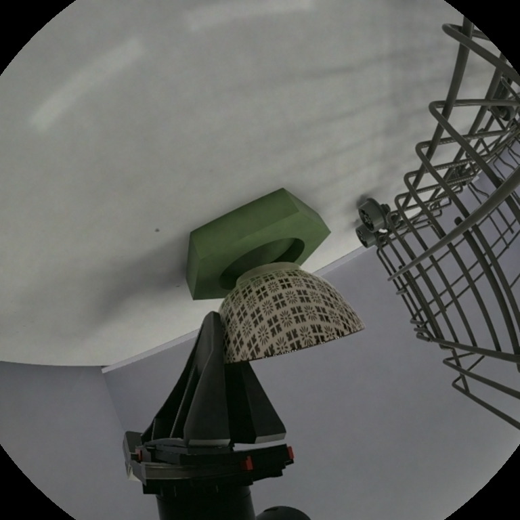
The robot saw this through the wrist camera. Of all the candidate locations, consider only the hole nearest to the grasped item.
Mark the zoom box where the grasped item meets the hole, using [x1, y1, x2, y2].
[140, 190, 350, 400]
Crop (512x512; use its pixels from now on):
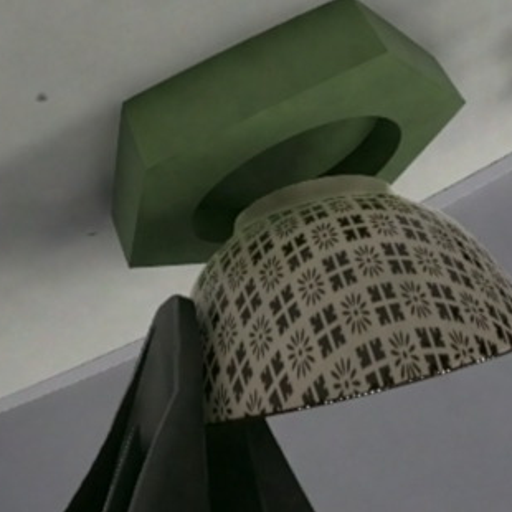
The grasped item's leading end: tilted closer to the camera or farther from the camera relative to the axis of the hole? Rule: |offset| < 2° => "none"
farther
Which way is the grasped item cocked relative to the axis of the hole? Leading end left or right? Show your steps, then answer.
Leading end at x=314, y=210
50 mm back along its center line: x=350, y=359
If it were straight, that would be at x=383, y=348
The difference has a component of 34.6 px left
At about 3.27 px/mm, that's 34.6 / 3.27 = 10.6 mm
Its back end leans asin(10.6 / 50) = 12° that way, so its leading end points right
So: right
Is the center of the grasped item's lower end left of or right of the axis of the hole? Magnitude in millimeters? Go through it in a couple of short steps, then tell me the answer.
Leading end at x=314, y=210, hole at x=299, y=187
Gap along the axis ≈ 9.6 mm
Pushed straight in, it lands at x=301, y=186
Its miss has a component of 2.0 px right
Scale that way ≈ 2.98 px/mm
Offset = 2.0 / 2.98 = 0.7 mm
So: right, 0.7 mm
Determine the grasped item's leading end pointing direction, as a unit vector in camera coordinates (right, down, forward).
[-0.21, -0.88, 0.42]
